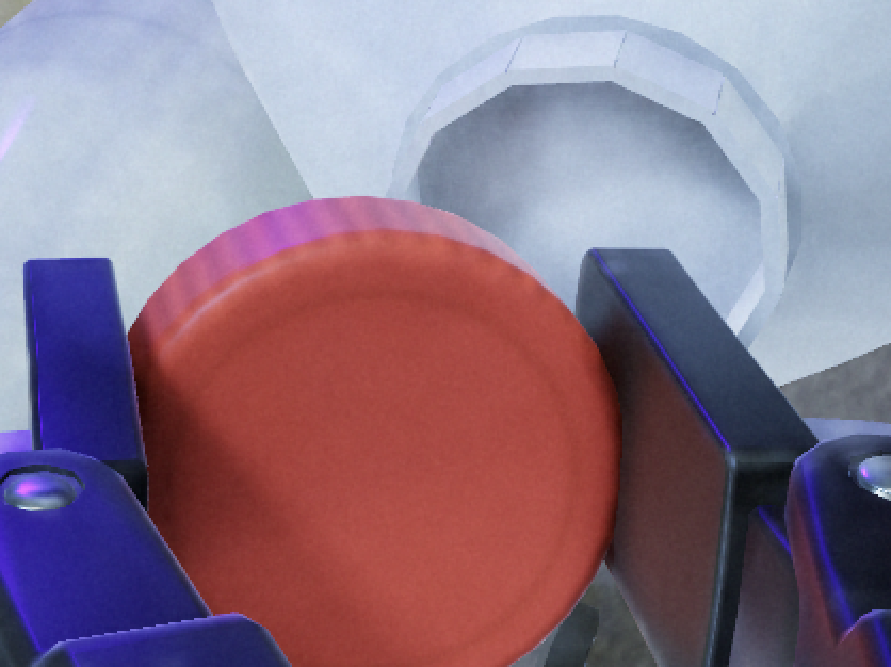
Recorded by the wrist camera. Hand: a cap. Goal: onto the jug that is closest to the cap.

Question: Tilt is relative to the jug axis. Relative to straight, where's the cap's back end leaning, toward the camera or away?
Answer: It's leaning toward the camera.
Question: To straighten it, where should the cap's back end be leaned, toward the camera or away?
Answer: It should be leaned away from the camera.
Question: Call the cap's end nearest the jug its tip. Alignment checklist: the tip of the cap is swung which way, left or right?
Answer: left
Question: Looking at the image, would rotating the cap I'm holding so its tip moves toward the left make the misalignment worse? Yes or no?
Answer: Yes
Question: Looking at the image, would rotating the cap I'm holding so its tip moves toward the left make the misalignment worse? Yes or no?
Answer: Yes
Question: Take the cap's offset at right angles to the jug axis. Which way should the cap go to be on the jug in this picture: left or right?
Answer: right
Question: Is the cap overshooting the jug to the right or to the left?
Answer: left
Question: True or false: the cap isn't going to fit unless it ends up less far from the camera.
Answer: True
